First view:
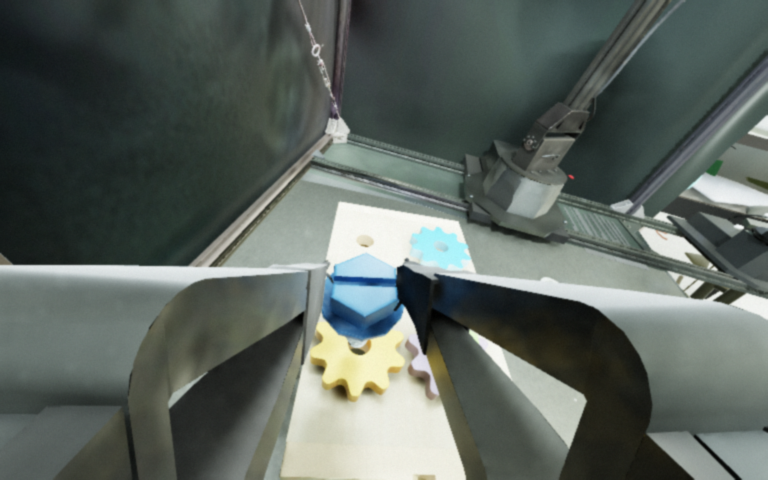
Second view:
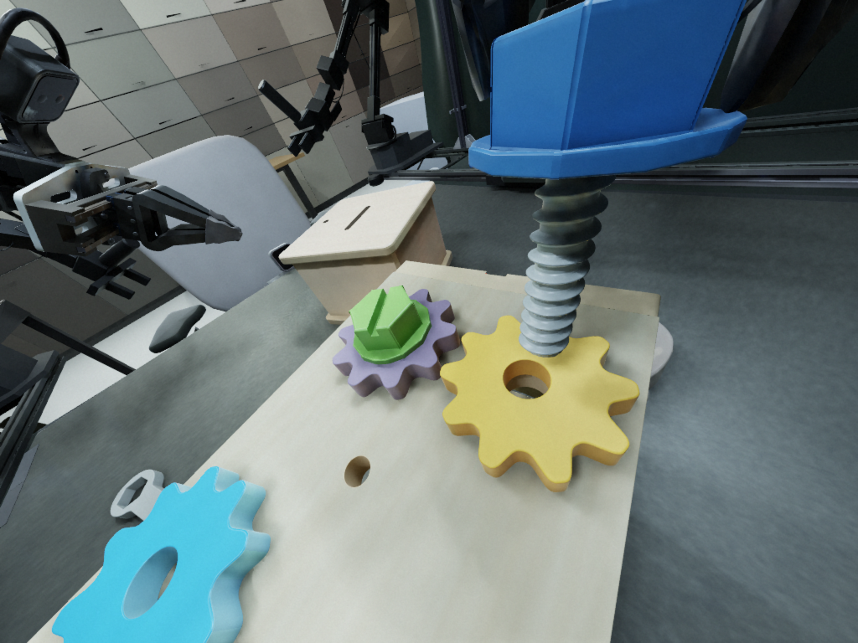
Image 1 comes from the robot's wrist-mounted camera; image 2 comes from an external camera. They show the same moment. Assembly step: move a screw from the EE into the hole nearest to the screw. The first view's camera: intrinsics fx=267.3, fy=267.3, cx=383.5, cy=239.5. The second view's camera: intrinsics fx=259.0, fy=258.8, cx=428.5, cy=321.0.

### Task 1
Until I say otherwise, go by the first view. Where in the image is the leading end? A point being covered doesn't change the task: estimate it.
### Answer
[357, 338]

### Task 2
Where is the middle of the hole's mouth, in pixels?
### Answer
[359, 343]

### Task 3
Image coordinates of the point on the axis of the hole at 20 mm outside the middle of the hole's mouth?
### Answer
[365, 325]

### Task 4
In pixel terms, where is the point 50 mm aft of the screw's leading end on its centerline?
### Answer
[364, 292]

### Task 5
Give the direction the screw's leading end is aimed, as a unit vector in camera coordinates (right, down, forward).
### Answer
[-0.13, 0.63, 0.77]

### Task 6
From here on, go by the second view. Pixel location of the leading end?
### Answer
[540, 344]

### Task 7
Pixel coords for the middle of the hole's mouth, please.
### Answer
[526, 378]

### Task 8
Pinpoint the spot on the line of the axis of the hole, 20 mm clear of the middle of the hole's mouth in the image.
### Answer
[524, 334]

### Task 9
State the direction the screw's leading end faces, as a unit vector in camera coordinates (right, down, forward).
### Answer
[0.14, 0.76, 0.64]

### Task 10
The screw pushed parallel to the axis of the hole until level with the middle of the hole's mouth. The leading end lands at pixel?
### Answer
[539, 371]

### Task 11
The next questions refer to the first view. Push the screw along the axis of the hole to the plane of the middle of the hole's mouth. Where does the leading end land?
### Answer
[354, 349]

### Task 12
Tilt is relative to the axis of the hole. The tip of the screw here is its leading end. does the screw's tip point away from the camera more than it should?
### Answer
yes

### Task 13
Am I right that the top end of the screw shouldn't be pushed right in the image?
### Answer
No

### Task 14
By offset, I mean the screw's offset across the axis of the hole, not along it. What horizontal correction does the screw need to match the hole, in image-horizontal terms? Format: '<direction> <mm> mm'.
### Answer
right 1.9 mm

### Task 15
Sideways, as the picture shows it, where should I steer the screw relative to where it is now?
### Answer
Further right

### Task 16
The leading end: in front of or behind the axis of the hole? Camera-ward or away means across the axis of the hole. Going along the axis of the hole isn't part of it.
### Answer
in front

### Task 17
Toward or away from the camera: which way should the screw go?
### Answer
Away from the camera

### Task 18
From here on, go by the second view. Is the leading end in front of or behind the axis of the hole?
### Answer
behind
